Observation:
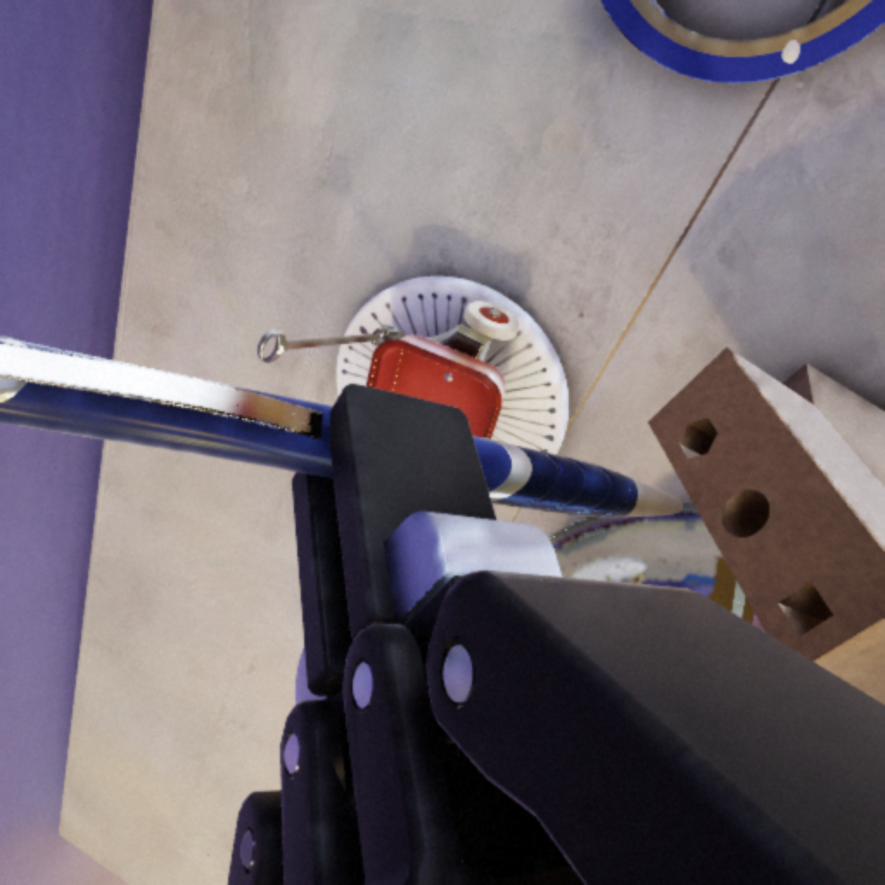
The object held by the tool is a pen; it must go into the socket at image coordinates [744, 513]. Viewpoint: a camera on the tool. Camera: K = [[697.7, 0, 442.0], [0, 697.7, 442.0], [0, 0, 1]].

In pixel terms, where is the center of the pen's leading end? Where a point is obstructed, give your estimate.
(677, 506)

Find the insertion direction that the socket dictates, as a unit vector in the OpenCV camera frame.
[0.81, 0.34, 0.48]

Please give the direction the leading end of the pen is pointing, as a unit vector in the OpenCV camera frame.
[0.86, 0.17, 0.48]

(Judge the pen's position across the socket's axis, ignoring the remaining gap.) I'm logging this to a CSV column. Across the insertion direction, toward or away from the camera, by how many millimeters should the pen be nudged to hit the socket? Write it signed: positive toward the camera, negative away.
-10.7

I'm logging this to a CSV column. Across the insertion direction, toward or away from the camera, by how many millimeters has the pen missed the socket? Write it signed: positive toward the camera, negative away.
10.7

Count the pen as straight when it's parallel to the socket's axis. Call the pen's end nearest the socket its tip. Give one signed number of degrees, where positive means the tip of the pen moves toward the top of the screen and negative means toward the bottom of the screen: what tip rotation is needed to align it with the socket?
-10

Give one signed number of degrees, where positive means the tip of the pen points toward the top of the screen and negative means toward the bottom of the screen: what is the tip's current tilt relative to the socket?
10
